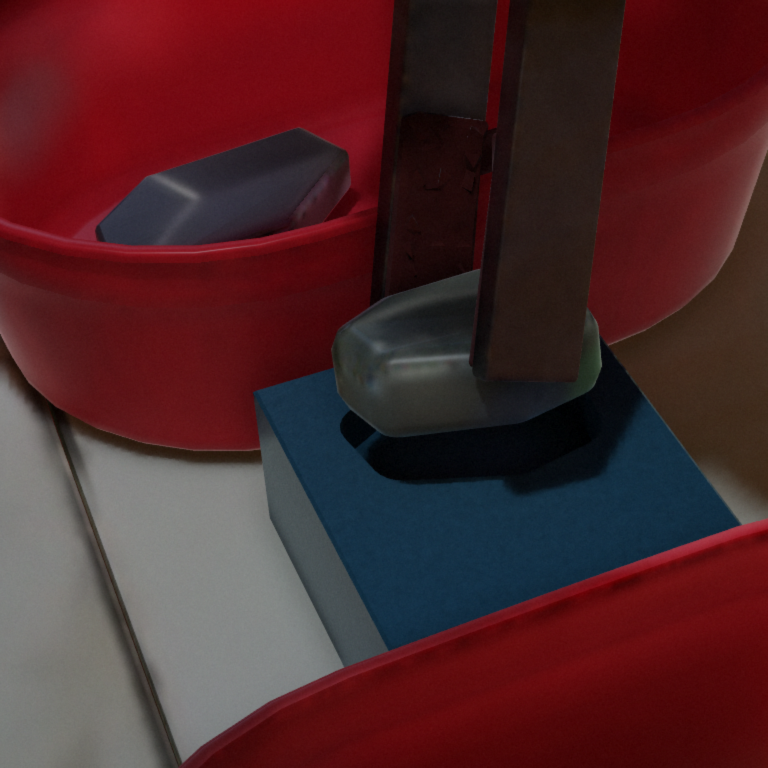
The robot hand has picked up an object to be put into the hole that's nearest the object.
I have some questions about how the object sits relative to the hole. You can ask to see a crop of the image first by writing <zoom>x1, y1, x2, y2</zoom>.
<zoom>250, 180, 680, 610</zoom>
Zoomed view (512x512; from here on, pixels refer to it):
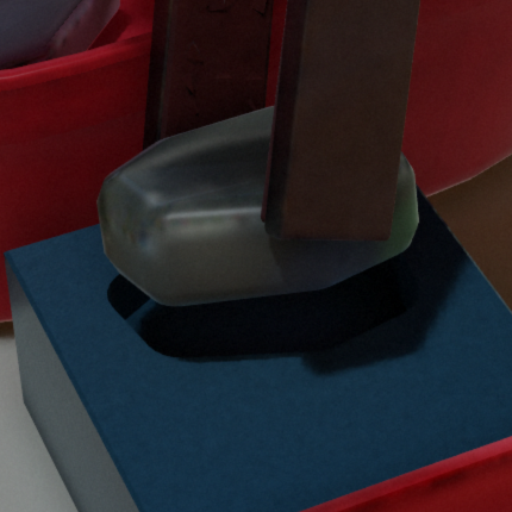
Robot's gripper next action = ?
Tilt the object's back end 5° right and 10° closer to the camera, pivoting on its bottom. Move the object 5.5 mm farther from the camera. Then slide it straight in.
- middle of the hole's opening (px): [262, 285]
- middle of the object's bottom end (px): [263, 256]
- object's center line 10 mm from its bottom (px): [255, 199]
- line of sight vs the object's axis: 59°
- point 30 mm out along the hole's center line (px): [256, 135]
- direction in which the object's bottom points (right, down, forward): [0.14, 0.85, 0.51]
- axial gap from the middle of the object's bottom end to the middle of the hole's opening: 11.1 mm
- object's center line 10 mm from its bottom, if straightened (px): [261, 205]
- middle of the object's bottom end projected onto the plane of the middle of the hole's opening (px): [265, 309]
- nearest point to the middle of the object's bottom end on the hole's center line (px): [260, 232]
